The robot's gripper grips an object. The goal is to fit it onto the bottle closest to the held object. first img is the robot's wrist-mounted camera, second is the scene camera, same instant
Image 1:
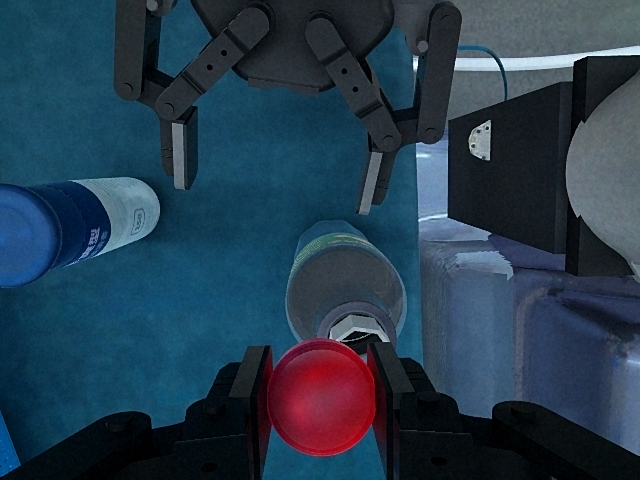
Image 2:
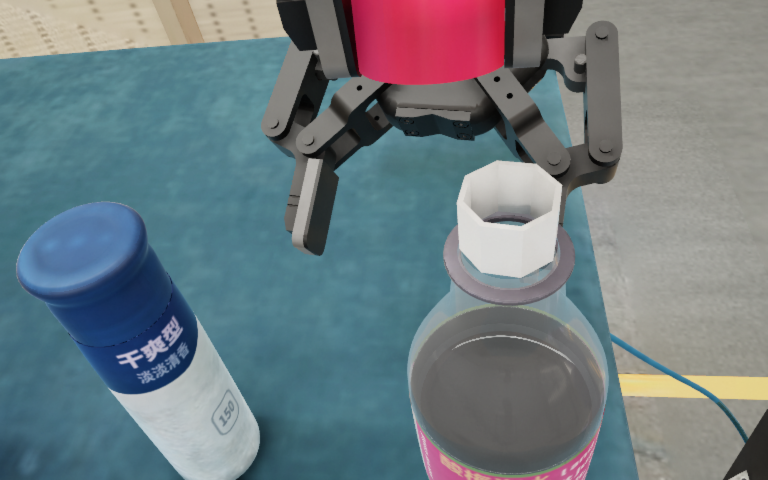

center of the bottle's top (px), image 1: [361, 358]
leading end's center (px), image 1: [320, 388]
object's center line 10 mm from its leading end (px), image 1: [321, 393]
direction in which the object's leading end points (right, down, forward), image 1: [-0.02, 0.13, 0.99]
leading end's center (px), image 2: [432, 61]
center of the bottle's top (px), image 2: [509, 193]
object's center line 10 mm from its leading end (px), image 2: [429, 9]
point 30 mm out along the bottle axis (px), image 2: [512, 81]
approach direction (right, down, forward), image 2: [0.12, 0.68, 0.72]
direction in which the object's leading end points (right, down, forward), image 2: [0.09, 0.85, 0.51]
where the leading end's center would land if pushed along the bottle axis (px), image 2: [441, 184]
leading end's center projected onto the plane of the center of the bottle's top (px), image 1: [318, 350]
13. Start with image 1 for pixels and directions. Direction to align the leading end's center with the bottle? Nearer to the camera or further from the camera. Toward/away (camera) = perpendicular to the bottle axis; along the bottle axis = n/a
further
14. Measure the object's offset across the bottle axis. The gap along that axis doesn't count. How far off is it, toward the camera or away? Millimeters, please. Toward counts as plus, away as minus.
+6.0 mm
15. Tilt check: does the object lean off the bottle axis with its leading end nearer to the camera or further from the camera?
further
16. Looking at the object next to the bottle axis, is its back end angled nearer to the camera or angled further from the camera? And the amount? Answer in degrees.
15.3° nearer
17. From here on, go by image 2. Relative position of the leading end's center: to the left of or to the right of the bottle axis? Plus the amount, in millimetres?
15.7 mm left
